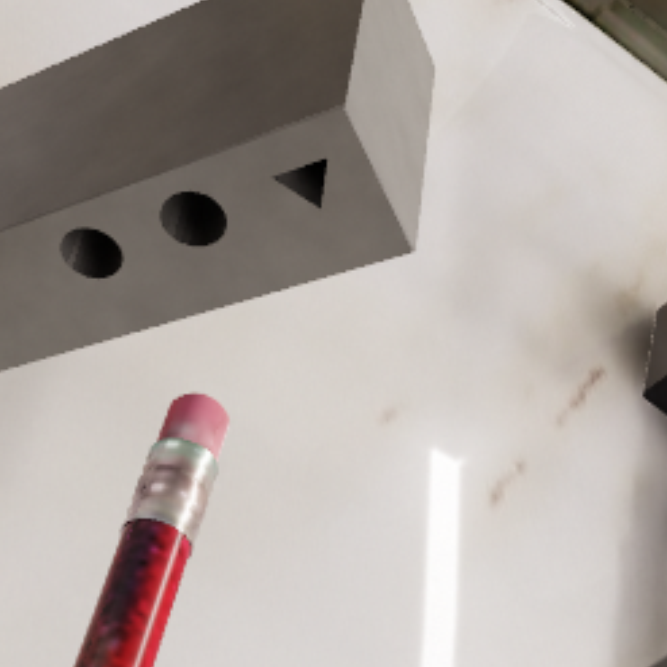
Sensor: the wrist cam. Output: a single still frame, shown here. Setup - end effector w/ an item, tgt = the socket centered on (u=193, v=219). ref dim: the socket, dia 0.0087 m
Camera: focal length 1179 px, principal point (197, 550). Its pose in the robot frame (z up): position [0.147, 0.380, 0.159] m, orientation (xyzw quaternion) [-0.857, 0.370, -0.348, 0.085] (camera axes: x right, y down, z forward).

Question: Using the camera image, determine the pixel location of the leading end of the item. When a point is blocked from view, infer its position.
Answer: (201, 410)

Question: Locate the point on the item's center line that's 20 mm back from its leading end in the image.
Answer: (154, 546)

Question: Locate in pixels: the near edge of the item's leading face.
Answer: (207, 389)

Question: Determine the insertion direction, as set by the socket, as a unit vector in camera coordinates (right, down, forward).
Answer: [0.18, -0.81, 0.56]

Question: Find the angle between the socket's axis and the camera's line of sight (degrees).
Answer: 41

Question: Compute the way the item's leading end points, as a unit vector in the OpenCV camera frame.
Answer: [0.25, -0.79, 0.57]

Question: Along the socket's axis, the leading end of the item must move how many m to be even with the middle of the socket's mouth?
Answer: 0.031 m

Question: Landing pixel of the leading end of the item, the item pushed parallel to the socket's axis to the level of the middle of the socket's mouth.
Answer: (242, 234)

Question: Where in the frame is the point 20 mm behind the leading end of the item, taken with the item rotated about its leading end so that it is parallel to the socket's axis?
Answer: (168, 550)

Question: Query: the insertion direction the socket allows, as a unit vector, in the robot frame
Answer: [0.92, 0.39, 0.00]

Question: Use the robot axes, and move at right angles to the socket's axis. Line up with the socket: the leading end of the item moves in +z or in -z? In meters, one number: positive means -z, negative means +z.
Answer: 0.002

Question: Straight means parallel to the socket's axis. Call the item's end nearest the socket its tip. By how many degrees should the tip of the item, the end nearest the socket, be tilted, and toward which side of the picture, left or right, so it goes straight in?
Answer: 4° to the left

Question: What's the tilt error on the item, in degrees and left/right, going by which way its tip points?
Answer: 4° right

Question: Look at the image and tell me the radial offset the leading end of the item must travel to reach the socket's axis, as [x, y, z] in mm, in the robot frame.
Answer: [-2.4, 5.7, -2.2]

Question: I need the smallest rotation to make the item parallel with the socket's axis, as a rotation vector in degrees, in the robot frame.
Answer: [-1, 1, 4]

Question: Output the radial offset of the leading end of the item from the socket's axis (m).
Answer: 0.007
